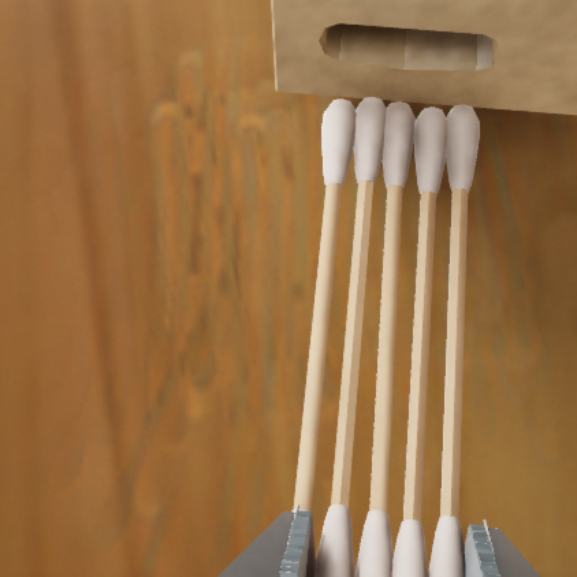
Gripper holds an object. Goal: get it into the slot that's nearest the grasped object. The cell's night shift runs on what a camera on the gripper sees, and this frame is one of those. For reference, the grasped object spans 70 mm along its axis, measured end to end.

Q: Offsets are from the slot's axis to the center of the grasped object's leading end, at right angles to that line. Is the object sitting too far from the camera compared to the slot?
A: Yes
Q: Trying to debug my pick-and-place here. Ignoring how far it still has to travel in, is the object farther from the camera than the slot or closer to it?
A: Farther
